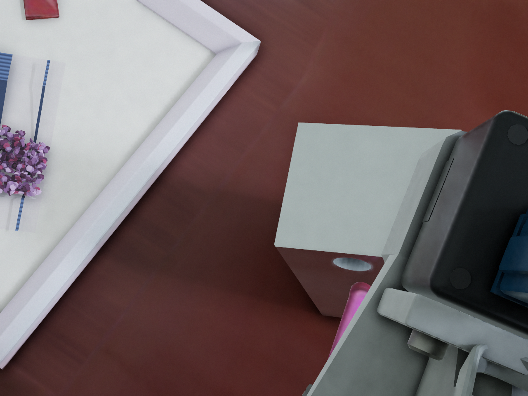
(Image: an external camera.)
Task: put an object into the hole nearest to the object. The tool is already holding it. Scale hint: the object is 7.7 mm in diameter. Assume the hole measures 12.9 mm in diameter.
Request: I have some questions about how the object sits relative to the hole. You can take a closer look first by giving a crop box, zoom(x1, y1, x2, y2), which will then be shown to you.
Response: zoom(310, 240, 410, 340)
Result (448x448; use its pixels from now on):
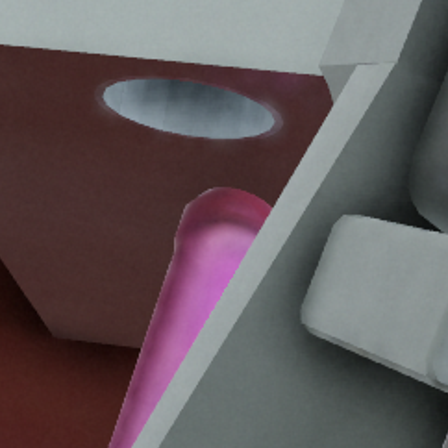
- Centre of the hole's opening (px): [188, 109]
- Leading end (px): [238, 210]
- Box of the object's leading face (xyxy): [189, 180, 288, 239]
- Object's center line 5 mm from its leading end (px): [220, 265]
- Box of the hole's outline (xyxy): [103, 78, 274, 138]
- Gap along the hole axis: 6.6 mm
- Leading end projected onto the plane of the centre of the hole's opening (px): [251, 127]
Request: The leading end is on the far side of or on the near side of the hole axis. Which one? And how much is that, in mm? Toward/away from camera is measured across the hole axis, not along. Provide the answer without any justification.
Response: 1.9 mm to the far side
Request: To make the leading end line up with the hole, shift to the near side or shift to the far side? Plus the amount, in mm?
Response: 1.9 mm to the near side
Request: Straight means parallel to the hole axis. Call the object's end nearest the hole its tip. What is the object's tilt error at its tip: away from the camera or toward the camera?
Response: The tip is off by 13° away from the camera.
